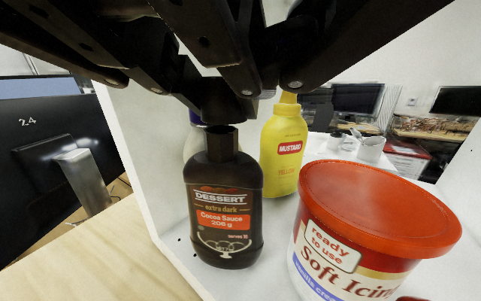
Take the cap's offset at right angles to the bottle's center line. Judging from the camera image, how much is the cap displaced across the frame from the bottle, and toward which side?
3.1 mm toward the right

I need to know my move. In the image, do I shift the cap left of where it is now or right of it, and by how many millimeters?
Left of it, 3.1 mm
